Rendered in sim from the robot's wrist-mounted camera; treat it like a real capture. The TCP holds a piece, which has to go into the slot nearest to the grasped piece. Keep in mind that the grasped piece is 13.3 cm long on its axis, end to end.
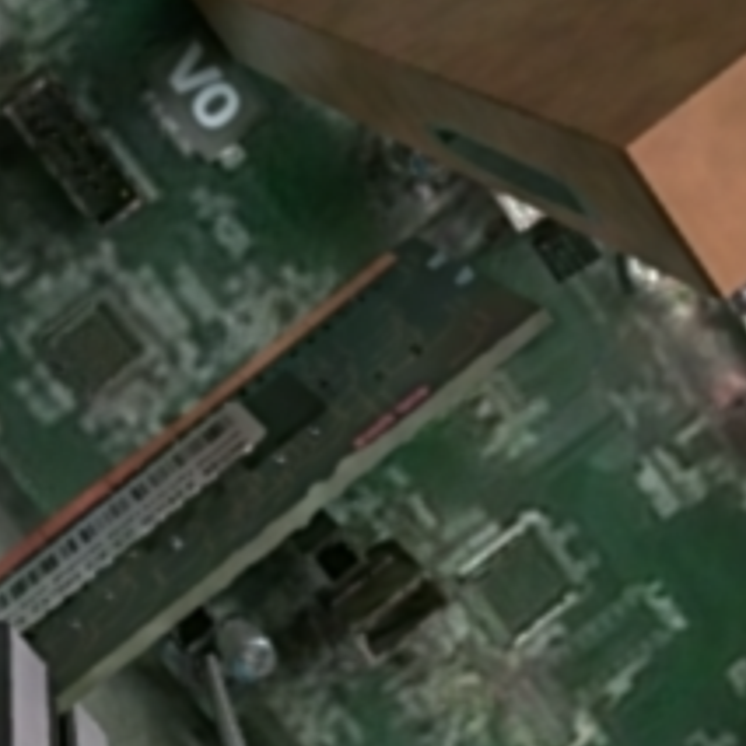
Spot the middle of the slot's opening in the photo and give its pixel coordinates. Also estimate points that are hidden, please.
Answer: (502, 166)
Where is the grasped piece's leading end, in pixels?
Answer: (476, 273)
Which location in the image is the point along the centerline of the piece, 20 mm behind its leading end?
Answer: (310, 407)
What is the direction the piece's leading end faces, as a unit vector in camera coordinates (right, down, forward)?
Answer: [0.78, -0.63, -0.01]
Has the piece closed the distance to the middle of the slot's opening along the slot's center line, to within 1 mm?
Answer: no
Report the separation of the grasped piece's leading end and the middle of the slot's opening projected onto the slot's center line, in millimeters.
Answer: 9
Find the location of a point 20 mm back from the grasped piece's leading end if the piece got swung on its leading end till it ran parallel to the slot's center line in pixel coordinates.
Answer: (308, 404)
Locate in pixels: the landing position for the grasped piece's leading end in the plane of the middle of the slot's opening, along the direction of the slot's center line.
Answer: (550, 216)
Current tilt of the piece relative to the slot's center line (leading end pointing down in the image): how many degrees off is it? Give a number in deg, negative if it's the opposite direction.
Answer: -1
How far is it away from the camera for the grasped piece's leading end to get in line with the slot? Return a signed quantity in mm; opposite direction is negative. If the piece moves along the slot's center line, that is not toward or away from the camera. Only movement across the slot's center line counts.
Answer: +2
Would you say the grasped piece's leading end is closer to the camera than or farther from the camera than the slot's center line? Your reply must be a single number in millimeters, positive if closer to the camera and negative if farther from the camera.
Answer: +2
